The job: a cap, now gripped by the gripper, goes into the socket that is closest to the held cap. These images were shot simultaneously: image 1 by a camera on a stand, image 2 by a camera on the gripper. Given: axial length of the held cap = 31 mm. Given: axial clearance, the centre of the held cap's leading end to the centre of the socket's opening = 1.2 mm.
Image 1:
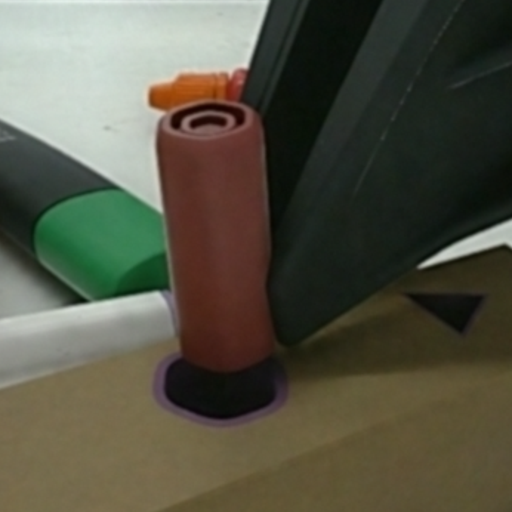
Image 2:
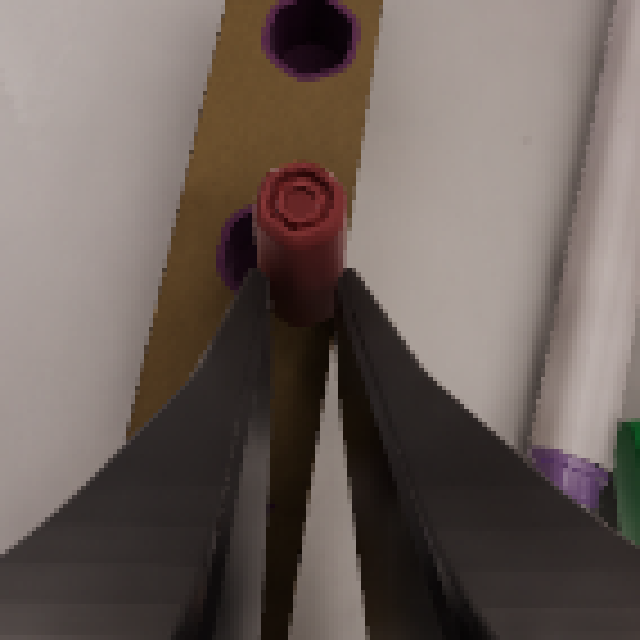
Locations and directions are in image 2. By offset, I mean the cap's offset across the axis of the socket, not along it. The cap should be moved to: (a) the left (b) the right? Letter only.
a

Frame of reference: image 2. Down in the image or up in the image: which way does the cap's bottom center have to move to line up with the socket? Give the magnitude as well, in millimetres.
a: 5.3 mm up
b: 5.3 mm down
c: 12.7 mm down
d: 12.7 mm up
a

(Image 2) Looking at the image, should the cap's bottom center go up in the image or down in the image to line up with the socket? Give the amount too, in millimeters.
up, 5.3 mm

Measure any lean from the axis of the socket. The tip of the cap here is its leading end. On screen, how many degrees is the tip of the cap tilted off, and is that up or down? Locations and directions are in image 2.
8°, down
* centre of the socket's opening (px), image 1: (220, 381)
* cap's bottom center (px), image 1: (227, 341)
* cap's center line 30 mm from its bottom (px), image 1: (208, 123)
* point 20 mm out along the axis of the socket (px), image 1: (225, 233)
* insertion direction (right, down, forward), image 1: [-0.05, 0.85, 0.52]
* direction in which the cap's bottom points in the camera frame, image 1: [0.04, 0.80, 0.61]
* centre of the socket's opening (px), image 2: (270, 253)
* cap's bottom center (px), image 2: (302, 286)
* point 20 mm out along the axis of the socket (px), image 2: (266, 216)
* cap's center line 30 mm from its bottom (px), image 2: (300, 201)
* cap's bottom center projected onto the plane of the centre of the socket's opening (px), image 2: (302, 287)
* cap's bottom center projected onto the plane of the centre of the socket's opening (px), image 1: (227, 349)
